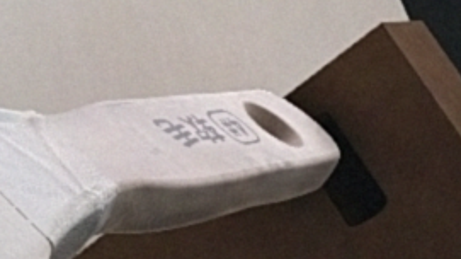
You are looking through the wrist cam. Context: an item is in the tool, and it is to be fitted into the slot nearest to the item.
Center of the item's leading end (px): (301, 136)
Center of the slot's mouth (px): (338, 169)
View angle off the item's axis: 21°
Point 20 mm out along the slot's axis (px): (306, 180)
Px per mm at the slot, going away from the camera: 4.3
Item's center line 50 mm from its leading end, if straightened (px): (204, 161)
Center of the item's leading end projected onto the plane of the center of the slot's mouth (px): (309, 134)
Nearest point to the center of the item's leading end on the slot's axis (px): (330, 172)

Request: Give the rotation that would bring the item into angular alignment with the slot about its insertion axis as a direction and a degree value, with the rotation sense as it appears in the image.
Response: clockwise 17 deg

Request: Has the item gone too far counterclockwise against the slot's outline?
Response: Yes

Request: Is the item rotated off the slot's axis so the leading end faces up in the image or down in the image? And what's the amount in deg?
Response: Down, 1°

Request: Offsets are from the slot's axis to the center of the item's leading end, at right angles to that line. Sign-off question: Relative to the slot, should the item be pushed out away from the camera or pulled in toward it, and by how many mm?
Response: In toward the camera, 4.2 mm

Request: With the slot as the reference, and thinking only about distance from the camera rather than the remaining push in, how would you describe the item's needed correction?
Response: Closer to the camera
